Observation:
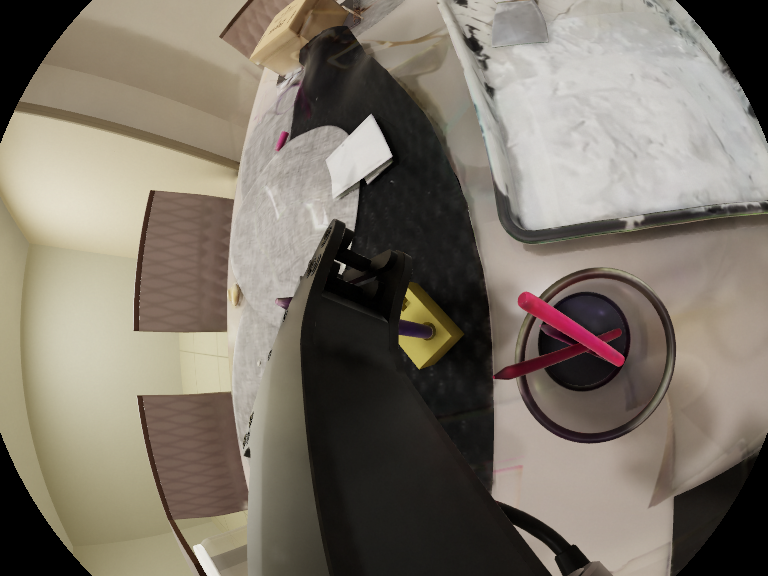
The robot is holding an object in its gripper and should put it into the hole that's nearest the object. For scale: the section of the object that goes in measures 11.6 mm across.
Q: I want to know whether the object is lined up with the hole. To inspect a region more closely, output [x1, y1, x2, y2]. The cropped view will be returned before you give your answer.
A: [380, 280, 480, 380]
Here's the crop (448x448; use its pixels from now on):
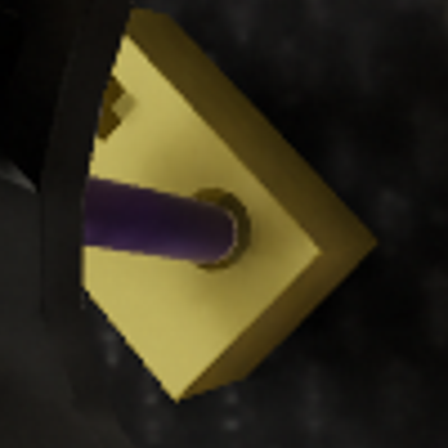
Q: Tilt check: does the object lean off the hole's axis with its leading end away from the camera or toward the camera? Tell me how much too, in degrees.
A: Toward, 1.9°
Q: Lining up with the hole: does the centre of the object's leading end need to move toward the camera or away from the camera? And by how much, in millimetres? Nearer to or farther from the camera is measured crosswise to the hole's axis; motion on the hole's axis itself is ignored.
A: Away, 3 mm
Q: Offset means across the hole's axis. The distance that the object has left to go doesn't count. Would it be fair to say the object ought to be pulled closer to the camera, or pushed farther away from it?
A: pushed
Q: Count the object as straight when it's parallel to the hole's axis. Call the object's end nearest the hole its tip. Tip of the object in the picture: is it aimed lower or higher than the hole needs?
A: lower
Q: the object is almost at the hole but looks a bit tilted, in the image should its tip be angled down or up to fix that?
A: its tip should be angled up.
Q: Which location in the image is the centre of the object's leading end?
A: [216, 234]
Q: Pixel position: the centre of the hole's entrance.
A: [212, 229]
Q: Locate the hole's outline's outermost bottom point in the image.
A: [216, 271]
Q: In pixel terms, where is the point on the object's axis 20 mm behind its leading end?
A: [161, 225]
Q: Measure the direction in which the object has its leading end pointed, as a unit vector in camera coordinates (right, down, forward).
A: [0.62, 0.21, 0.76]
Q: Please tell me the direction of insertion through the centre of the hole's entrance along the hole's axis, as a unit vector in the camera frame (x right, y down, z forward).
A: [0.58, 0.09, 0.81]
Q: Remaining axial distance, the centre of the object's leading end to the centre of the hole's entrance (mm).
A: 4 mm
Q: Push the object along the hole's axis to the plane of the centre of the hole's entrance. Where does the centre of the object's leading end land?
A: [225, 233]
